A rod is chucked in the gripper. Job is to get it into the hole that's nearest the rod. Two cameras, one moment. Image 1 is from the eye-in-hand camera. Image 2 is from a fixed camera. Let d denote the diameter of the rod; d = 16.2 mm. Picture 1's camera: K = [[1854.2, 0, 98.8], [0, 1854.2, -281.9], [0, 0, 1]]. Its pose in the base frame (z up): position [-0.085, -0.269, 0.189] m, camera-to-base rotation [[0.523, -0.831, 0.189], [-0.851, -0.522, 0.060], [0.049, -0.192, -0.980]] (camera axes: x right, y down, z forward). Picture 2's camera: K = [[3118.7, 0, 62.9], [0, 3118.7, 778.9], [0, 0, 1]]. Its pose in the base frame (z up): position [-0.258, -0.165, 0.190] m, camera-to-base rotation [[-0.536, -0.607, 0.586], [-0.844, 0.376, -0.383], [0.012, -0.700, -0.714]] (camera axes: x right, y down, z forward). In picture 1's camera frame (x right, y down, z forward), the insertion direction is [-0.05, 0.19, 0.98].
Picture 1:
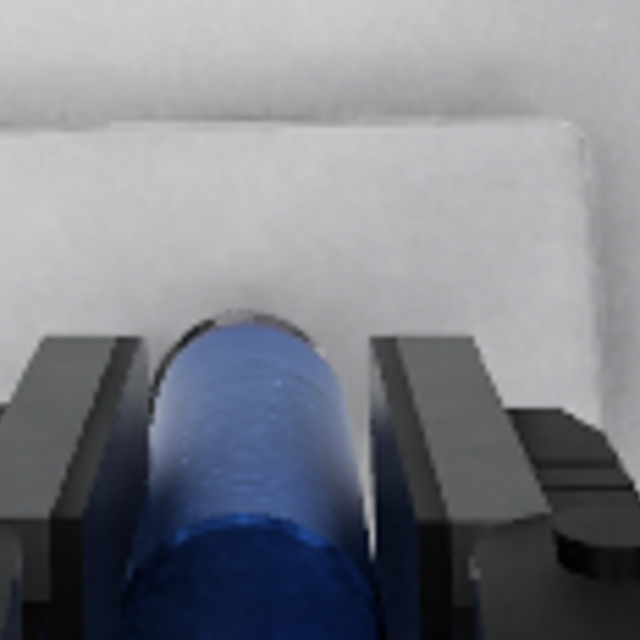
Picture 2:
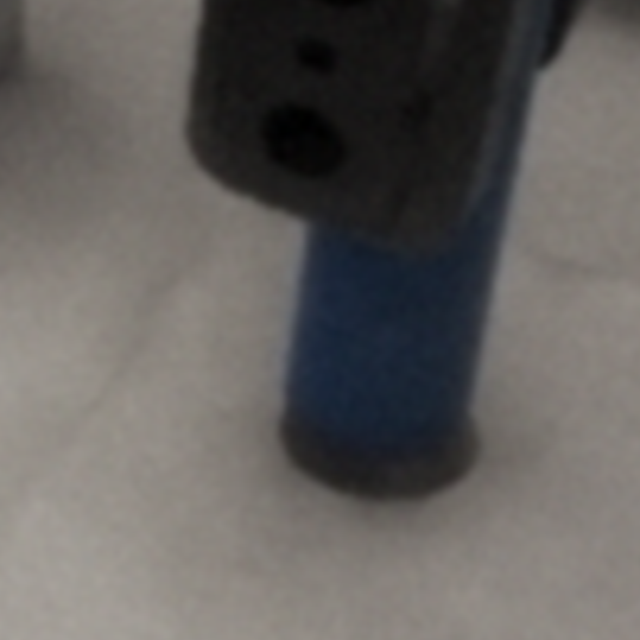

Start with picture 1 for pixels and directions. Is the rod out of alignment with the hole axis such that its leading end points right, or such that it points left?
Right

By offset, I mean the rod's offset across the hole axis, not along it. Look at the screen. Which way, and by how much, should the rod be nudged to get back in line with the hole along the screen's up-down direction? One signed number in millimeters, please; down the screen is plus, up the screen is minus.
+0.7 mm

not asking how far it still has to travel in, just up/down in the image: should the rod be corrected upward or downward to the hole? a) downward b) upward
a

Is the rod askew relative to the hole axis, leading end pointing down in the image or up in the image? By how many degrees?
5 degrees up

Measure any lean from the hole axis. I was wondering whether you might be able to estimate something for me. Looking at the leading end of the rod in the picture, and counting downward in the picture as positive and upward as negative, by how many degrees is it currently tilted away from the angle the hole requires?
-5°
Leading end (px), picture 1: (252, 415)
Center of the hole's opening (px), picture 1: (245, 416)
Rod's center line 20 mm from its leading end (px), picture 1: (250, 489)
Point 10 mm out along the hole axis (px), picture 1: (260, 438)
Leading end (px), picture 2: (376, 395)
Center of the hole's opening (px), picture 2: (380, 434)
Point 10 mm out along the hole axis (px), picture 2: (390, 340)
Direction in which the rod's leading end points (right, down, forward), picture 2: [-0.03, 0.57, 0.82]
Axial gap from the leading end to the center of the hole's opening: 3.9 mm
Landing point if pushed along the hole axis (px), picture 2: (373, 431)
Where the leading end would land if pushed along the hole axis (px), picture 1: (246, 407)
